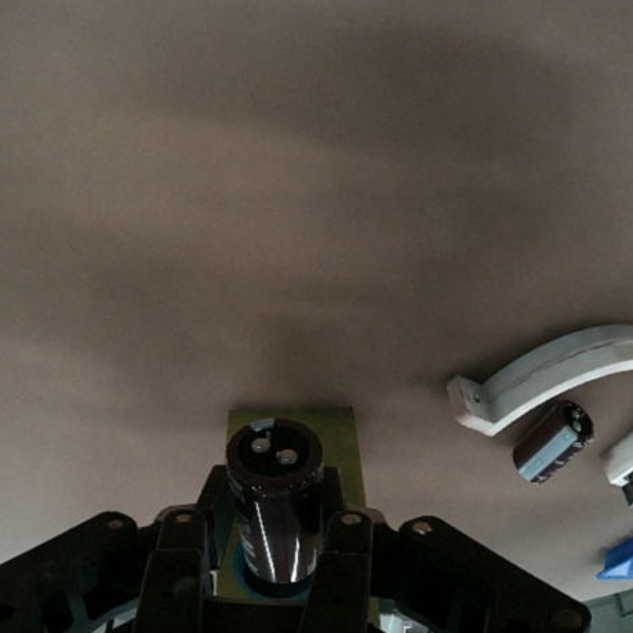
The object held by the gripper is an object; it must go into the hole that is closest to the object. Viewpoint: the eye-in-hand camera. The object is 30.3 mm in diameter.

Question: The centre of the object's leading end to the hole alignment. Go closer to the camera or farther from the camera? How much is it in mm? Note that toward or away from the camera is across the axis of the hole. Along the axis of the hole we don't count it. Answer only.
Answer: closer, 2.6 mm
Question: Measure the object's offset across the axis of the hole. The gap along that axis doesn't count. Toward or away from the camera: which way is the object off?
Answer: Away from the camera
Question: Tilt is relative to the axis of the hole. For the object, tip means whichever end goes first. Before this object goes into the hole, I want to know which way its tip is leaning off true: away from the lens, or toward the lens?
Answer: Toward the lens
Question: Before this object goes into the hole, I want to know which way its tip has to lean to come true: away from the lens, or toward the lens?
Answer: Away from the lens
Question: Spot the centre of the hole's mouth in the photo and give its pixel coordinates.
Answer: (279, 560)
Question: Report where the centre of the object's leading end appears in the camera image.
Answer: (283, 551)
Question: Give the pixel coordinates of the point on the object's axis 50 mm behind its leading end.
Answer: (275, 471)
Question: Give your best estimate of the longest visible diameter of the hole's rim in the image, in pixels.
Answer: 82 px
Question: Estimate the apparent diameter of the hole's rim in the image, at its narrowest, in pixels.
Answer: 74 px
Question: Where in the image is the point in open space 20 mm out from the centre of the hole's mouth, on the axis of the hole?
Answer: (276, 543)
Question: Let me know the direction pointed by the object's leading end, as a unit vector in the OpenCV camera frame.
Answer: [0.02, 0.87, 0.50]
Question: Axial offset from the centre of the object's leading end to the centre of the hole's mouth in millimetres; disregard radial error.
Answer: 3.1 mm
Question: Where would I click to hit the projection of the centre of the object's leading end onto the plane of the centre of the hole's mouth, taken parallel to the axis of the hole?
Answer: (283, 554)
